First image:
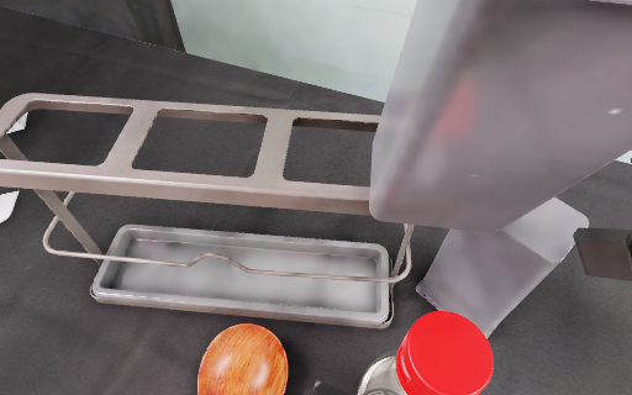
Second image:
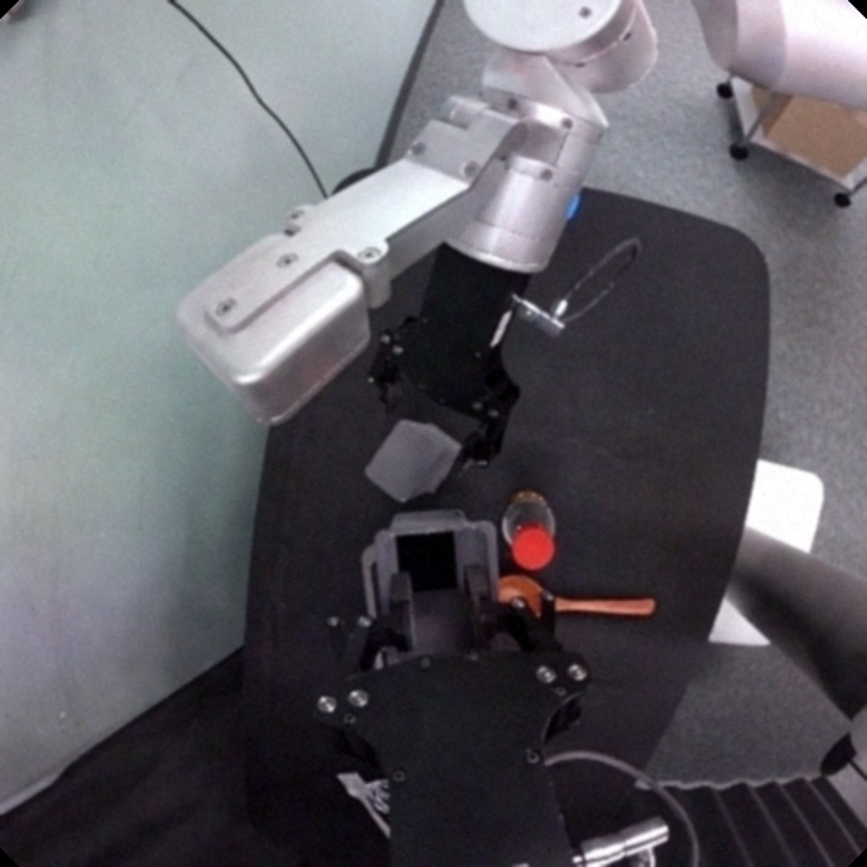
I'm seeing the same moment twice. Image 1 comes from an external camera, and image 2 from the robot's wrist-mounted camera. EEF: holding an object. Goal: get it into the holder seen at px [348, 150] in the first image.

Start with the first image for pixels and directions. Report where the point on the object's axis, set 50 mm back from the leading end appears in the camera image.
(482, 120)
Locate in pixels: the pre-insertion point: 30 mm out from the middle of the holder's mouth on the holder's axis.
(352, 103)
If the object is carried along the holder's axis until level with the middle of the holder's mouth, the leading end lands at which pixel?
(431, 192)
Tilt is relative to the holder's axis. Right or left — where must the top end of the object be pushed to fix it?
It must be pushed to the left.
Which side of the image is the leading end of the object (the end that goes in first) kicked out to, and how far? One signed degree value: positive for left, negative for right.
6°
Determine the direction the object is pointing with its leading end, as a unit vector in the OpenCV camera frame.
[-0.03, 0.37, 0.93]
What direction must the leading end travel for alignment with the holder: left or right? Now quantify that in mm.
left, 43.1 mm
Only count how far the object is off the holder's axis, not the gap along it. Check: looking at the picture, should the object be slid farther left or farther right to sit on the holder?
Farther left
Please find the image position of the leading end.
(434, 182)
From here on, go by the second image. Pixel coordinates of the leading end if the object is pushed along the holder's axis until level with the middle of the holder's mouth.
(428, 549)
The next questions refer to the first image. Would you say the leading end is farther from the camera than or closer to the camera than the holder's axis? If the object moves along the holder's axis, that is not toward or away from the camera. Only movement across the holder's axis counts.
closer
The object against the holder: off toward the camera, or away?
toward the camera
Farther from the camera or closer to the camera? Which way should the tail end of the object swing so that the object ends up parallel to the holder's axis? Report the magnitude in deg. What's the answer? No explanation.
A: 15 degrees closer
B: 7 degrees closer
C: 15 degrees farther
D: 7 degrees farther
C
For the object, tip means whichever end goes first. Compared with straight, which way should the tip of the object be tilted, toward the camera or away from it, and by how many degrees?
Toward the camera, 15°
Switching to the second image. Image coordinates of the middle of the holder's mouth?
(402, 600)
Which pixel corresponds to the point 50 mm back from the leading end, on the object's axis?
(430, 566)
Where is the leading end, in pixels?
(425, 552)
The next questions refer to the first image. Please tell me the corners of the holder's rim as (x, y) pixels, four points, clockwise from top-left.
(293, 117), (407, 124), (412, 190), (280, 180)
